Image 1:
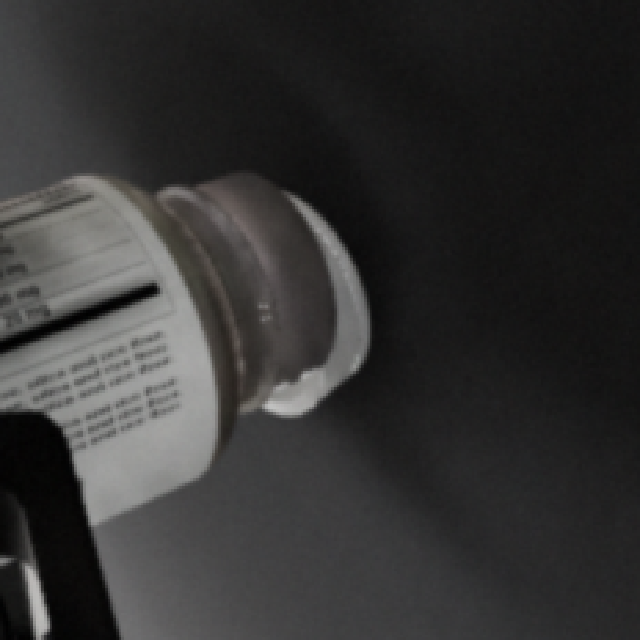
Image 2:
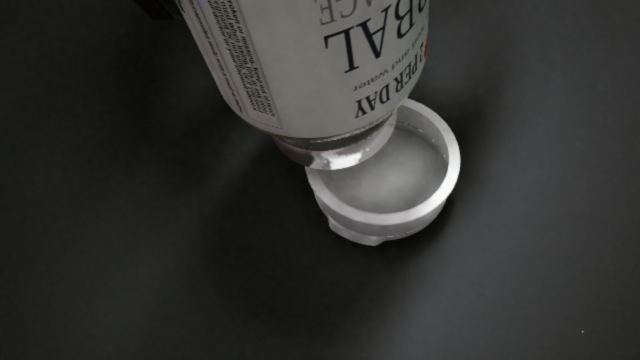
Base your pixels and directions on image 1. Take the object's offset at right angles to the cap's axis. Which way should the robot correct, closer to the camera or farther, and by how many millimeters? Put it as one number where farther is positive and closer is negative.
+17.4 mm

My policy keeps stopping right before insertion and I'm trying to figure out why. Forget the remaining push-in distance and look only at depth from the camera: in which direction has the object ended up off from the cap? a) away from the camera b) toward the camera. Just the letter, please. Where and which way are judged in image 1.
b

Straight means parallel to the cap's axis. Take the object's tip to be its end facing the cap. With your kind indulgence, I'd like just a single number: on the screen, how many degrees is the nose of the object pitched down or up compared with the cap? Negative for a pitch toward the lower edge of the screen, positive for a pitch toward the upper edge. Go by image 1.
-5°

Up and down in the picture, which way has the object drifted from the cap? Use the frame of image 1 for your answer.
Up

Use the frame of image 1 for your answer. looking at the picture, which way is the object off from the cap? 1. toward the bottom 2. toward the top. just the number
2

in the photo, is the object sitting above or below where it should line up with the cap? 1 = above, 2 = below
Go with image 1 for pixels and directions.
1
